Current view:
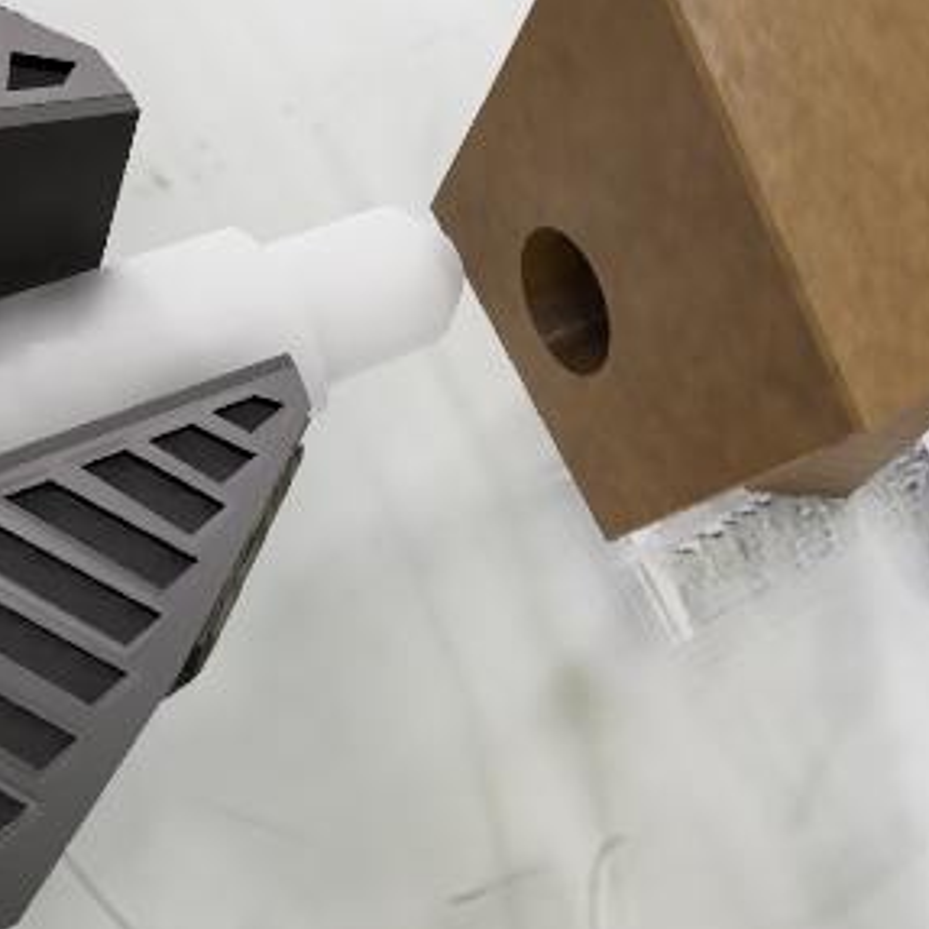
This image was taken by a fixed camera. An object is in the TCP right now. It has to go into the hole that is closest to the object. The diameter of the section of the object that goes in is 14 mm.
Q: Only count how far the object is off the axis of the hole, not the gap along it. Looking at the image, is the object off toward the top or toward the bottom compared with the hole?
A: It's off toward the top of the image.
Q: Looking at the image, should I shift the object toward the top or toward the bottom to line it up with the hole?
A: Shift it toward the bottom of the image.
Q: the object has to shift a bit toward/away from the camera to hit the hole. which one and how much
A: toward, 6.7 mm
